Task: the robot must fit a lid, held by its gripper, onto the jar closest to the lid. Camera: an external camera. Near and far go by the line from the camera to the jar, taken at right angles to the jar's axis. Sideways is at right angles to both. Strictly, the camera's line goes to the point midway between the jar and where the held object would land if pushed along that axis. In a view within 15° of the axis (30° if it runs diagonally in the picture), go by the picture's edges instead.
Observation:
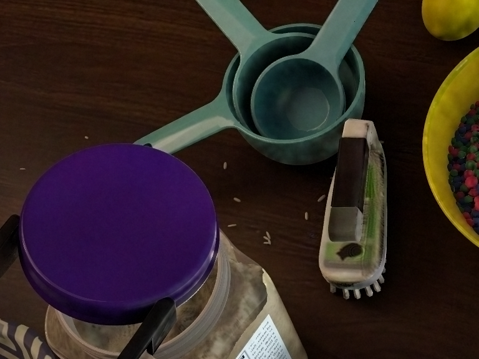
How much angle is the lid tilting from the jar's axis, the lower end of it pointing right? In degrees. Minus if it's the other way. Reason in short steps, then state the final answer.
Lower end at [119, 236]
10 mm back along its center line: [118, 225]
If it were straight, that would be at [112, 227]
The difference has a component of 5.7 px right
At about 2.16 px/mm, that's 5.7 / 2.16 = 2.6 mm
Its tail end leans asin(2.6 / 10) = 15° that way, so its lower end points left
Answer: -15
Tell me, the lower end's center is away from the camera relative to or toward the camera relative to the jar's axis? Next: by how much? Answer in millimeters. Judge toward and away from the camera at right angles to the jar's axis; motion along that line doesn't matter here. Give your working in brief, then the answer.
Lower end at [119, 236], jar at [136, 272]
Gap along the axis ≈ 32.1 mm
Pushed straight on, it lands at [139, 265]
Its miss has a component of 4.3 px away from the camera
Scale that way ≈ 1.73 px/mm
Offset = 4.3 / 1.73 = 2.5 mm
Answer: 2.5 mm away
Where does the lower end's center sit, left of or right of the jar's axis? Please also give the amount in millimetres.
3.4 mm right
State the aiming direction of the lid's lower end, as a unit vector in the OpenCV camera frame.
[-0.04, 0.58, 0.82]
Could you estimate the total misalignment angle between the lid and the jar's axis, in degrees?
16
